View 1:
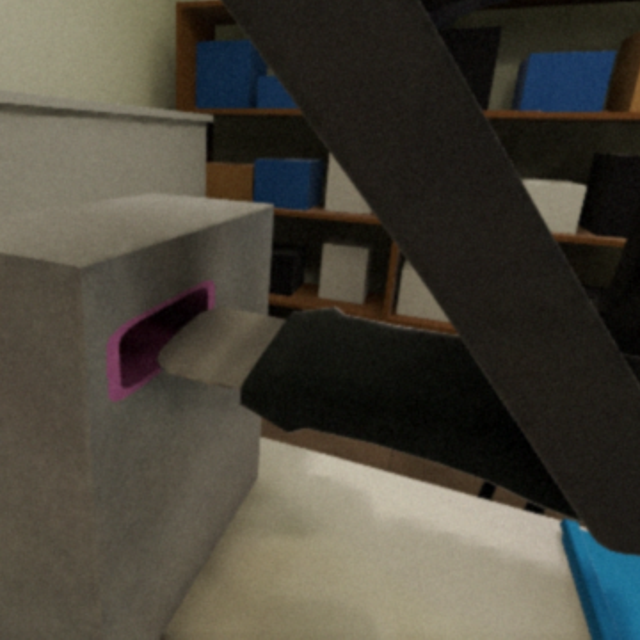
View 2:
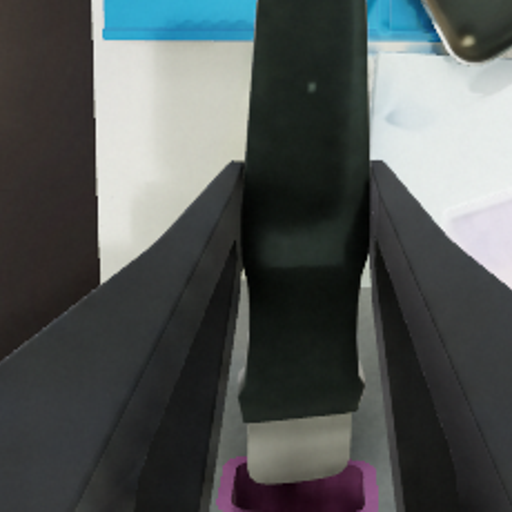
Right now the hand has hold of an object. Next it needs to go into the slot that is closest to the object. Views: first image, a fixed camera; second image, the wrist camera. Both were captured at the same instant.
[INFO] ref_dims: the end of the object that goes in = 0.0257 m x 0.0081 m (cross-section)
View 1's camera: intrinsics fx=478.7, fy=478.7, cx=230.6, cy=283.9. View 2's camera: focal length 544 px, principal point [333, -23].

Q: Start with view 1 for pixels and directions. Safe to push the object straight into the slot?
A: No. Roll the object 8° clockwise, as seen from its rear end. Then slide it straight in.

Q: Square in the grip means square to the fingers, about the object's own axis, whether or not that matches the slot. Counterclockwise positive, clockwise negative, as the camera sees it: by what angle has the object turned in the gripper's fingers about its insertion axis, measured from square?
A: 6°
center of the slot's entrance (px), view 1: [170, 332]
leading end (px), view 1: [179, 332]
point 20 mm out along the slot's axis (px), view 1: [282, 357]
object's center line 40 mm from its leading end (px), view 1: [434, 389]
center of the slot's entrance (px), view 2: [298, 486]
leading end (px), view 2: [298, 480]
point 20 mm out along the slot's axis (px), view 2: [302, 400]
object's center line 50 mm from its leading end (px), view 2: [305, 256]
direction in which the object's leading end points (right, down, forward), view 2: [-0.03, 0.99, 0.10]
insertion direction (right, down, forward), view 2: [-0.04, 0.99, 0.11]
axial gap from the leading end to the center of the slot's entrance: 2 mm
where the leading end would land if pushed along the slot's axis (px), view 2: [298, 488]
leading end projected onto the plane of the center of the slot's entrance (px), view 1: [170, 330]
